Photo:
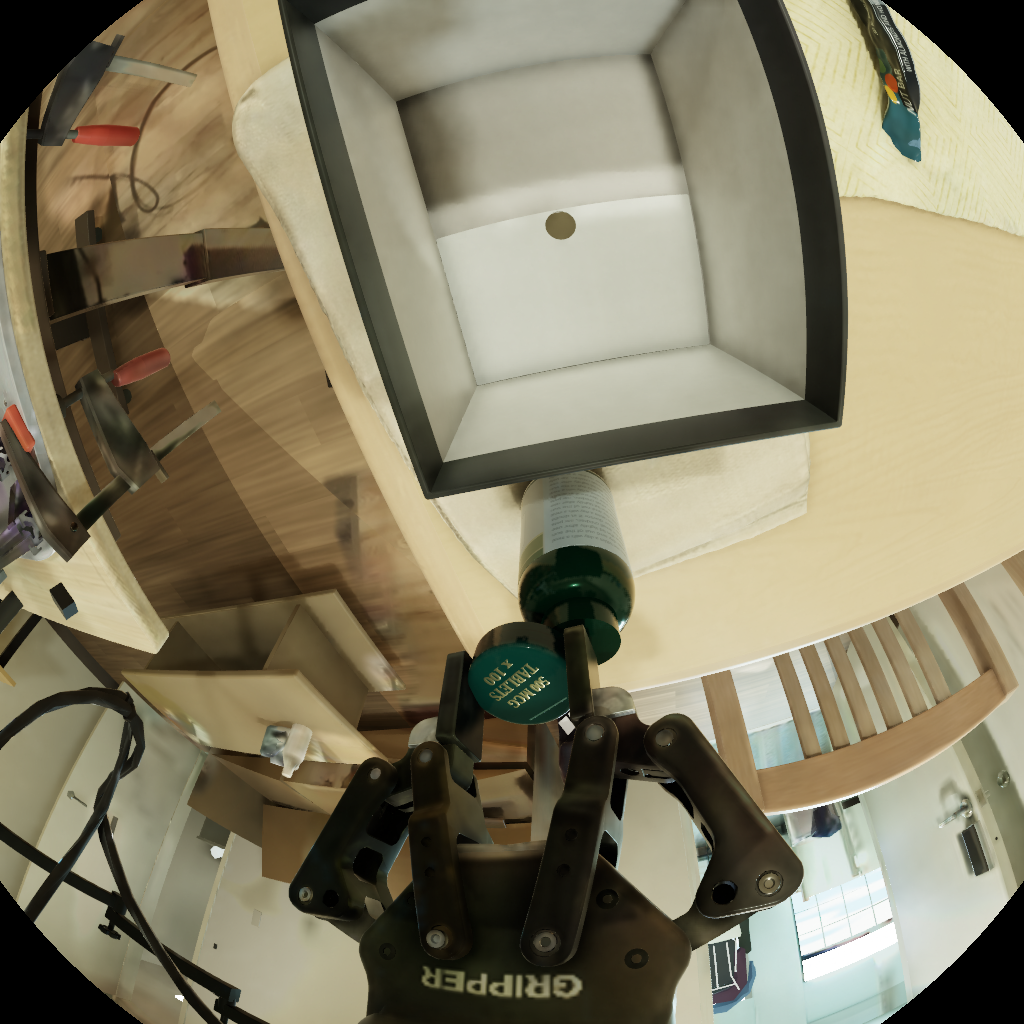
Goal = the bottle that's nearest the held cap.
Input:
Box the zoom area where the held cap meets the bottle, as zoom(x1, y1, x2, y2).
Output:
zoom(370, 550, 650, 830)
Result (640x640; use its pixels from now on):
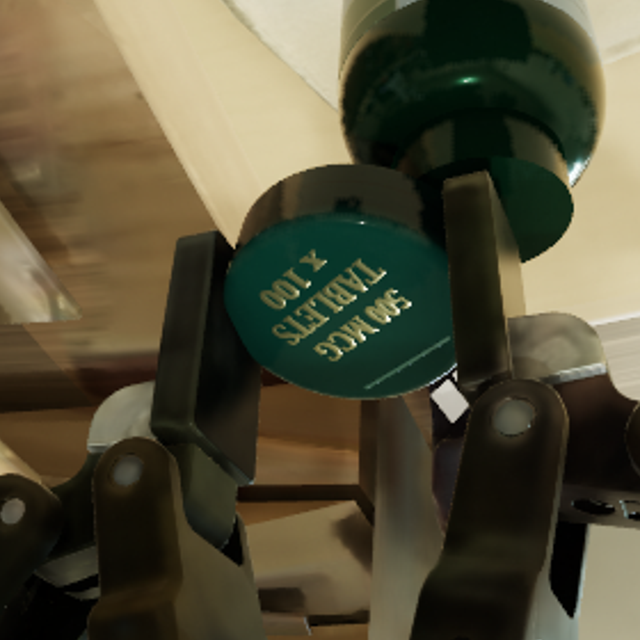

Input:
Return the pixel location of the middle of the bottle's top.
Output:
(483, 218)

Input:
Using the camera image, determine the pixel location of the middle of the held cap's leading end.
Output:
(358, 260)

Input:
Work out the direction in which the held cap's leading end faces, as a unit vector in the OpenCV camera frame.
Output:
[0.14, -0.34, 0.93]

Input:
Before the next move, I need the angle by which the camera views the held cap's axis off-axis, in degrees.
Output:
40°

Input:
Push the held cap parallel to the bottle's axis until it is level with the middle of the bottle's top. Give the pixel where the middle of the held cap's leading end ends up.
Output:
(359, 229)

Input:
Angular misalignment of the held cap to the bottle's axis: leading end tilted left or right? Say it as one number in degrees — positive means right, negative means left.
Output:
5

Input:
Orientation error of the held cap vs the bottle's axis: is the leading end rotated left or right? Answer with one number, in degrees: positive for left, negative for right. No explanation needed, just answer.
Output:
-5

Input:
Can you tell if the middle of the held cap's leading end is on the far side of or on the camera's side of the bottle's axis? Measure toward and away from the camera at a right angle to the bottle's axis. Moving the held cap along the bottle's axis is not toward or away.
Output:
far side

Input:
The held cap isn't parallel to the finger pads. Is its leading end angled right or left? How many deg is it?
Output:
right, 2°

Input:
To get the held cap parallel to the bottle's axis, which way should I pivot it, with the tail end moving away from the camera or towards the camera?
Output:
away

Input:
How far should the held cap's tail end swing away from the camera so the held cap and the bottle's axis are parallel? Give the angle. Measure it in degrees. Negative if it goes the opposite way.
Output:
13

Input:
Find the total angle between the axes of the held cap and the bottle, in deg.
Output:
14°
